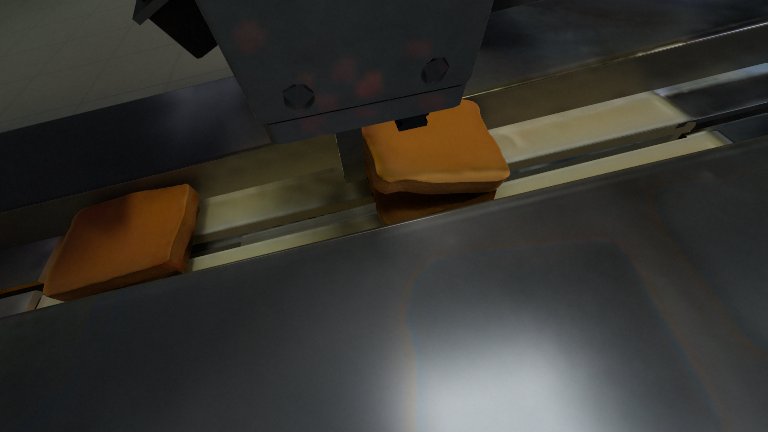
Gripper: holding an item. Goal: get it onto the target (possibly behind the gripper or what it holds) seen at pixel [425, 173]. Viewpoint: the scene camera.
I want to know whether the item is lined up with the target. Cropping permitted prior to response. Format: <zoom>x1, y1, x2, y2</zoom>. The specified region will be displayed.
<zoom>350, 90, 580, 320</zoom>
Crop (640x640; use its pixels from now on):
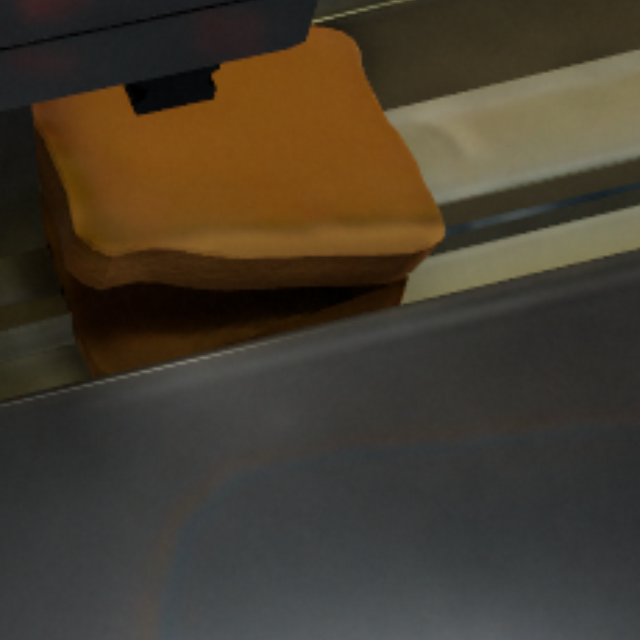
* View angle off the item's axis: 49 degrees
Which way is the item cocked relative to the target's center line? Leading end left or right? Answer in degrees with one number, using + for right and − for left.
-19
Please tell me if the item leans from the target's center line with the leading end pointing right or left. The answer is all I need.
Left
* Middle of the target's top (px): (210, 232)
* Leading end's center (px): (208, 166)
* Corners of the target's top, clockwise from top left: (27, 190), (303, 106), (426, 282), (94, 387)
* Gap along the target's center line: 19.7 mm
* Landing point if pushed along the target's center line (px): (209, 222)
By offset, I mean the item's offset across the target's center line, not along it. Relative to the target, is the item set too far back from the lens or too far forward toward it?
Too far back from the lens, 3.6 mm.
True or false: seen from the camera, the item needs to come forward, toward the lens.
True
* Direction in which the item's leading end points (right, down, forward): [-0.20, 0.52, 0.83]
